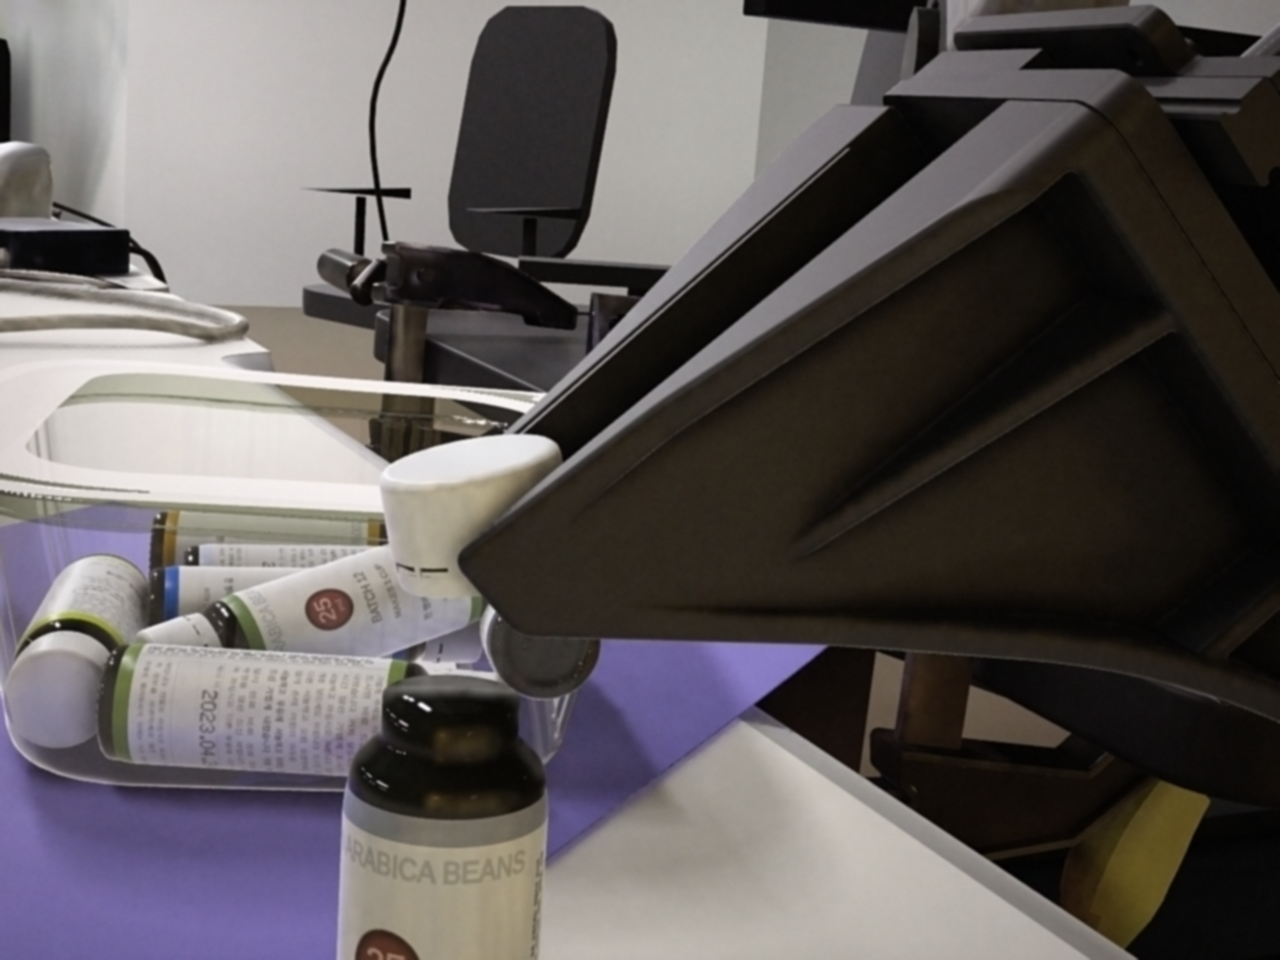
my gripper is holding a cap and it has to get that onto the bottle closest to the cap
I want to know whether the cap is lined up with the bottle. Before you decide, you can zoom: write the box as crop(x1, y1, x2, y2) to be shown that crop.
crop(160, 300, 620, 760)
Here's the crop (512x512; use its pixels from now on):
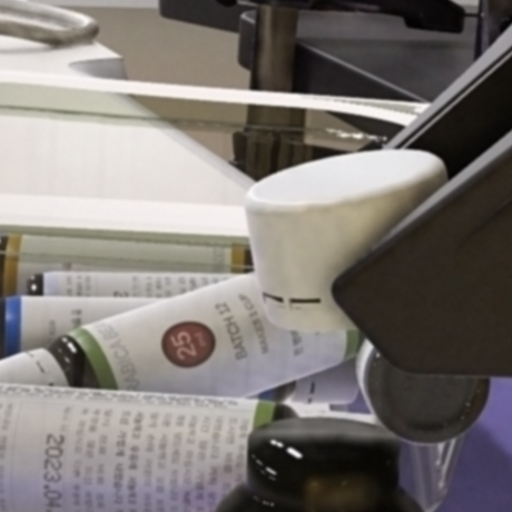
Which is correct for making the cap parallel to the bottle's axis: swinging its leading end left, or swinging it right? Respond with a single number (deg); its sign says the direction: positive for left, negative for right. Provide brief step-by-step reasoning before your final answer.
Leading end at (365, 298)
10 mm back along its center line: (348, 207)
If it were straight, that would be at (370, 205)
The difference has a component of 21.9 px left
At about 9.63 px/mm, that's 21.9 / 9.63 = 2.3 mm
Its rear end leans asin(2.3 / 10) = 13° that way, so its leading end points right
Answer: 13
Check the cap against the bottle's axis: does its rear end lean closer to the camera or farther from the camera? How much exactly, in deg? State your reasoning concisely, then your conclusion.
If it were straight, the cap would be seen about 76° from end-on
It's seen about 74° from end-on
Its rear end leans 76 - 74 = 2° closer to the camera, so its leading end points farther from the camera
Answer: closer, 2 degrees
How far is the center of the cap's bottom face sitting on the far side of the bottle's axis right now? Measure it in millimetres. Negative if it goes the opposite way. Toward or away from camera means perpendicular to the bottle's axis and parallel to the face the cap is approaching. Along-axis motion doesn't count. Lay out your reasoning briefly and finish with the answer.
Leading end at (365, 298), bottle at (324, 440)
Gap along the axis ≈ 14.6 mm
Pushed straight on, it lands at (358, 430)
Its miss has a component of 10.8 px farther from the camera
Scale that way ≈ 2.92 px/mm
Offset = 10.8 / 2.92 = 3.7 mm
Answer: 3.7
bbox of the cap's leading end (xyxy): [266, 265, 464, 333]
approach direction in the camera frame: [-0.07, 0.98, 0.19]
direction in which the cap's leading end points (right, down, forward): [0.15, 0.96, 0.25]
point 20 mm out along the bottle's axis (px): (334, 253)
